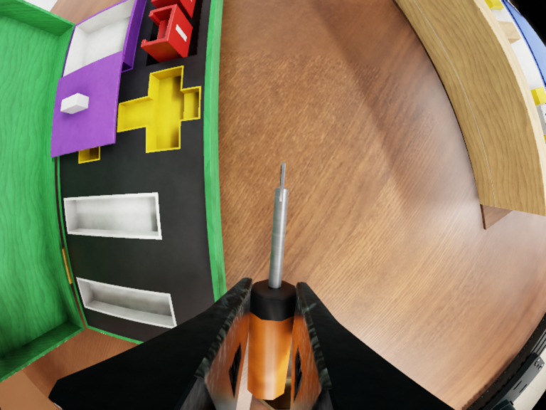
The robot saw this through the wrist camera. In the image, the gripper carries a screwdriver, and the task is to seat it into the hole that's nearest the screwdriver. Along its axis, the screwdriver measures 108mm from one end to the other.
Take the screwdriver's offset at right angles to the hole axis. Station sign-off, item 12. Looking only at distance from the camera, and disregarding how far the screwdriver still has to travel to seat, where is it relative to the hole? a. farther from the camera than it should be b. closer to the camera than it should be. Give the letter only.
a

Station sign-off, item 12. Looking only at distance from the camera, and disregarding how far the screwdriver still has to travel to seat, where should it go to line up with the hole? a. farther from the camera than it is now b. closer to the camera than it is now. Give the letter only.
b

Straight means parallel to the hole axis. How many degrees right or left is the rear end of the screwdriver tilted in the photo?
6° right.

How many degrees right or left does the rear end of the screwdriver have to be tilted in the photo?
6° left.
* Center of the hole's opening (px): (284, 393)
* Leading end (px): (266, 387)
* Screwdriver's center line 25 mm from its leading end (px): (269, 353)
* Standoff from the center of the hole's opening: 1.7 mm
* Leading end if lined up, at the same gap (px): (284, 391)
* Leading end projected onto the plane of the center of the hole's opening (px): (266, 389)
